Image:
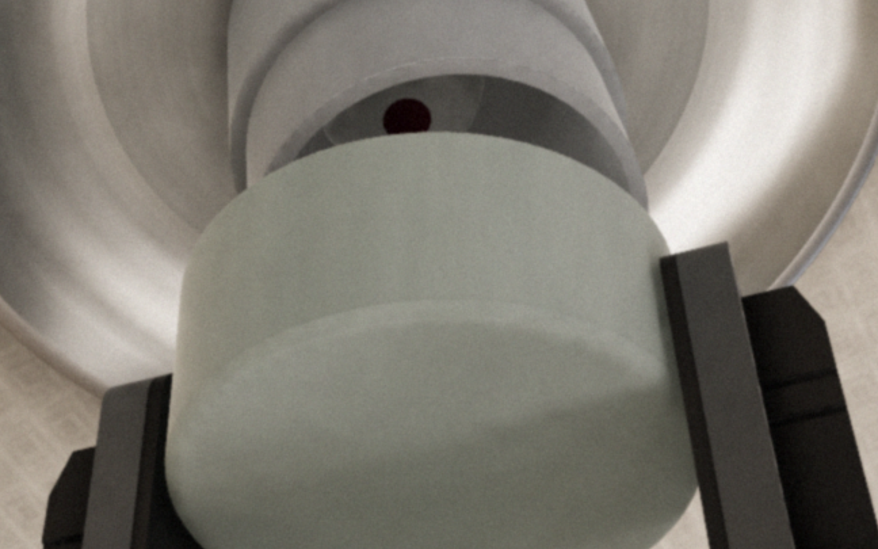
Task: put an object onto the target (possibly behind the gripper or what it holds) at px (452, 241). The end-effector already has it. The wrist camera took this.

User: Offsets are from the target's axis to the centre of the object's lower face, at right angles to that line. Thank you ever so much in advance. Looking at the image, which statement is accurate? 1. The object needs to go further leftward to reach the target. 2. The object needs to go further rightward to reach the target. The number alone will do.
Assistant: 2
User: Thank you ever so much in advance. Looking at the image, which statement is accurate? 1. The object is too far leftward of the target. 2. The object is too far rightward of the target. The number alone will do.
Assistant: 1
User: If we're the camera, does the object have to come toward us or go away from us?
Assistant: away from us
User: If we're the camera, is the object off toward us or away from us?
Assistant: toward us
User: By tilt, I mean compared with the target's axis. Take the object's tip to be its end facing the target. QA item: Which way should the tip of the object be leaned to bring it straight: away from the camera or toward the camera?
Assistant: The tip should be leaned 14° away from the camera.
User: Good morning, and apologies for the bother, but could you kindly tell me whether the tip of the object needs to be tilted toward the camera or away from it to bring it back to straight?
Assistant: Away
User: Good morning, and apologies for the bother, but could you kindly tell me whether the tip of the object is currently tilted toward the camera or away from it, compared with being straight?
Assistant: Toward
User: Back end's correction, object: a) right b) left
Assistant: a
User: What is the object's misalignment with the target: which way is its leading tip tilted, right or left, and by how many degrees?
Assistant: Right, 7 degrees
